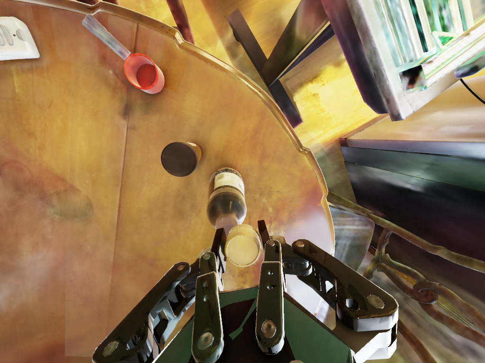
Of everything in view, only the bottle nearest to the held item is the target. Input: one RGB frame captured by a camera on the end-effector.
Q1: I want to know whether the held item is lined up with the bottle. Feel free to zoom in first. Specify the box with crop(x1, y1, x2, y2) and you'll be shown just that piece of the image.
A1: crop(190, 180, 290, 280)
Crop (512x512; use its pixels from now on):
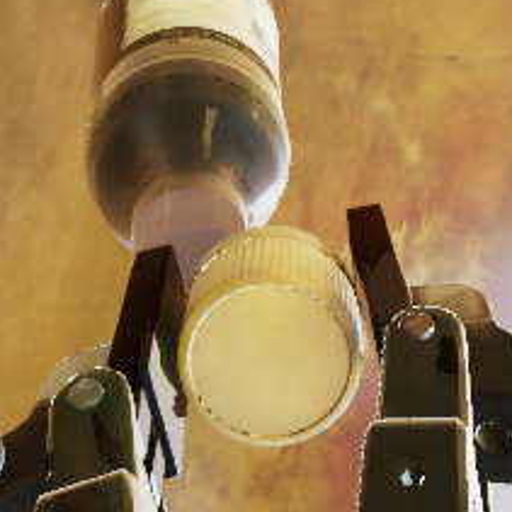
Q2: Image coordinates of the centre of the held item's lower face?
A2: (271, 307)
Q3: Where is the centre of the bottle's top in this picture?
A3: (197, 282)
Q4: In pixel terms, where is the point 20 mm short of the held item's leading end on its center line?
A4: (271, 365)
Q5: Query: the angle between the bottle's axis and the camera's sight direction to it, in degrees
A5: 33.8°
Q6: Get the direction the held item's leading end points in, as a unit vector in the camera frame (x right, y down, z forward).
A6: [0.01, -0.14, 0.99]
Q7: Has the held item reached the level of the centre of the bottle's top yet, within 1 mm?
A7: No
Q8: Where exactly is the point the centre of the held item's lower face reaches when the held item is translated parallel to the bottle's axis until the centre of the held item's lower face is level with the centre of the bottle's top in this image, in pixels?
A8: (266, 277)
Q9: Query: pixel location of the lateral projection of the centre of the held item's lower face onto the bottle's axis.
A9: (199, 313)
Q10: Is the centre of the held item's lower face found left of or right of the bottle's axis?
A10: Right
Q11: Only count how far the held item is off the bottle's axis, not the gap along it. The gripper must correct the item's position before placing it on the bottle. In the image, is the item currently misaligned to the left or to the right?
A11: To the right
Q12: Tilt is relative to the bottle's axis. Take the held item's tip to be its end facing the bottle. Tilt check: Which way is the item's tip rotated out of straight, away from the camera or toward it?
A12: The tip is rotated 8.2° away from the camera.
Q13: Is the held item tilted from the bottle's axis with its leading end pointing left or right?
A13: Right
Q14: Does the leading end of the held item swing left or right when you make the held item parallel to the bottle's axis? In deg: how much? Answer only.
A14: Left, 5.7°
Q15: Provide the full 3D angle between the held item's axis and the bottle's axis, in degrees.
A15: 10.0°
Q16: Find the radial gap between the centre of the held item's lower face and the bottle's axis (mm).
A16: 14.0 mm
